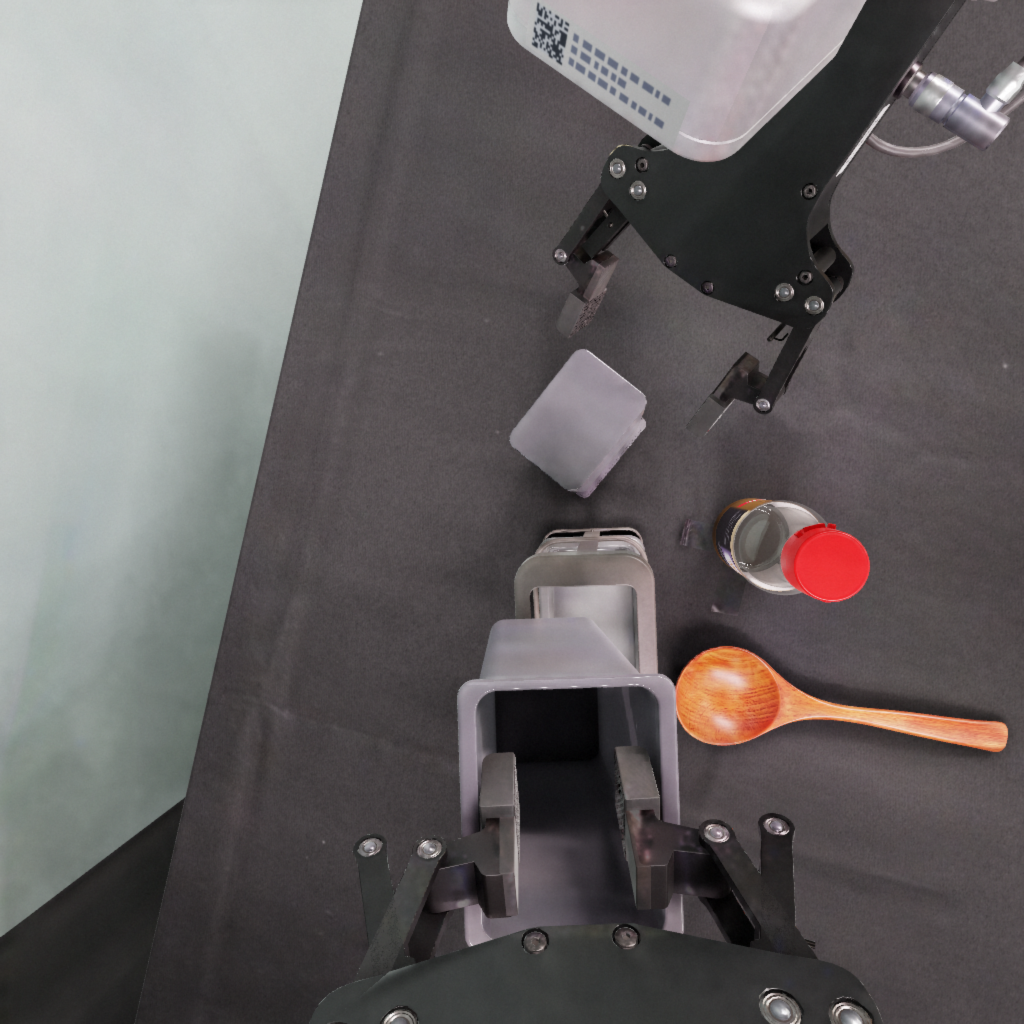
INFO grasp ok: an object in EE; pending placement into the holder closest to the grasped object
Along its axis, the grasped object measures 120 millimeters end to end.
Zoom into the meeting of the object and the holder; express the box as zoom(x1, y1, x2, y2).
zoom(320, 500, 710, 890)
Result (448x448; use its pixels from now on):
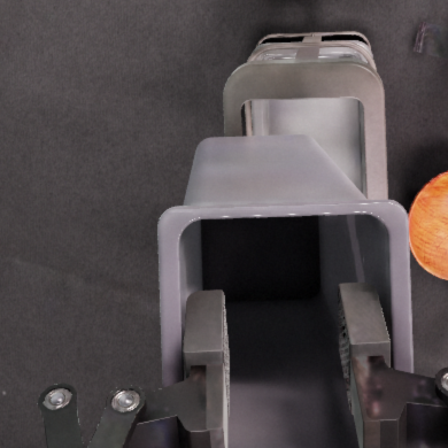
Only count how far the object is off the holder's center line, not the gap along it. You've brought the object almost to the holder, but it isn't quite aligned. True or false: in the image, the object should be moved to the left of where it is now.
False
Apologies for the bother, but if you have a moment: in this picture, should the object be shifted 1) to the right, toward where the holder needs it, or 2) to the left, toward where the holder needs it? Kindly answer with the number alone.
1
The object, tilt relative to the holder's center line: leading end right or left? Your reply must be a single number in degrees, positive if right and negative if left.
-7.2
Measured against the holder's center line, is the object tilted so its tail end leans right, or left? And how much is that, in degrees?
7.2 deg right
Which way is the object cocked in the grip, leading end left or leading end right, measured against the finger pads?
Left
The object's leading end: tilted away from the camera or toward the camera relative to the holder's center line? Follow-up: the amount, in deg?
4.7 deg away
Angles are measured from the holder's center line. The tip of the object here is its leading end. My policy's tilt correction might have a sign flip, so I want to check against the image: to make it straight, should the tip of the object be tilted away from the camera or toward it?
The tip should be tilted toward the camera.
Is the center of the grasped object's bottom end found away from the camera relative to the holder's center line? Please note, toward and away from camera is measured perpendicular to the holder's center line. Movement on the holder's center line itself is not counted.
Yes
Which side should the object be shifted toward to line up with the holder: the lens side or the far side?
the lens side
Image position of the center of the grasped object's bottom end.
(259, 218)
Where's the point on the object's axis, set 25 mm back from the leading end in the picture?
(263, 237)
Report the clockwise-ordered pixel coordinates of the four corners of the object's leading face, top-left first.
(194, 137), (318, 133), (323, 300), (200, 304)
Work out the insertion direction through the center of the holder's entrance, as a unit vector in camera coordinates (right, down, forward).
[0.14, -0.04, 0.99]
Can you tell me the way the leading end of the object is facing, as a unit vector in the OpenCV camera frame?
[0.00, 0.01, 1.00]
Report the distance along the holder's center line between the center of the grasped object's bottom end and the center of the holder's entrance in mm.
Can't tell exactly when looking along the axis: probably 0 to 26 mm. A look from the side would help.
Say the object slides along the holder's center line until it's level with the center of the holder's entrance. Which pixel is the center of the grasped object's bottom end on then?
(264, 203)
